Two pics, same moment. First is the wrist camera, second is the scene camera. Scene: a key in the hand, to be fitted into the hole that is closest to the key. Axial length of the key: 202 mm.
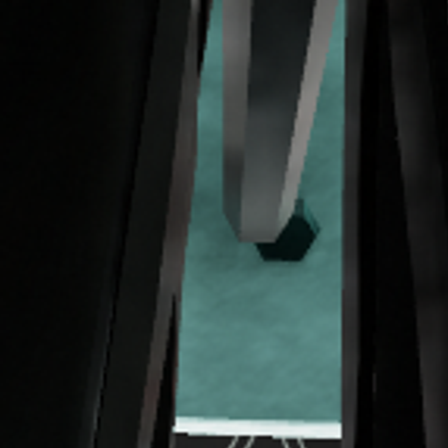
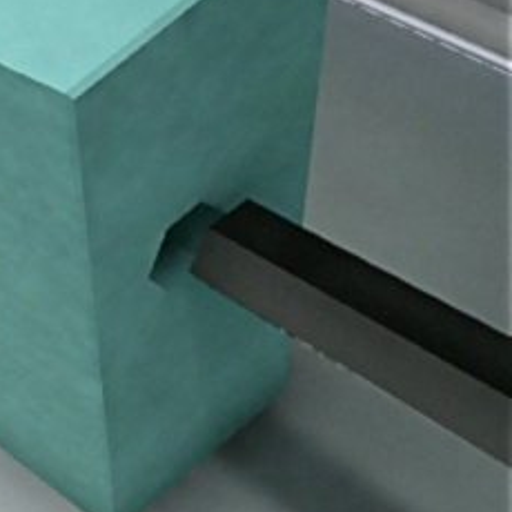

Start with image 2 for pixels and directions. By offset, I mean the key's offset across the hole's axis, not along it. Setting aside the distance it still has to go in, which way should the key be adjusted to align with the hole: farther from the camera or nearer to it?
Nearer
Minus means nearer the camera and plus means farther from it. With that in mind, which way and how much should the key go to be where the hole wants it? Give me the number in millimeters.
-3 mm
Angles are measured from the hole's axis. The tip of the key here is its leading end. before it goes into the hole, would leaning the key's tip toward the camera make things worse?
no
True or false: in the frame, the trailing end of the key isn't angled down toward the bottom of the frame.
False
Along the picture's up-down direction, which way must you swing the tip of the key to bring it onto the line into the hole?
Downward
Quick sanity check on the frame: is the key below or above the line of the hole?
Above
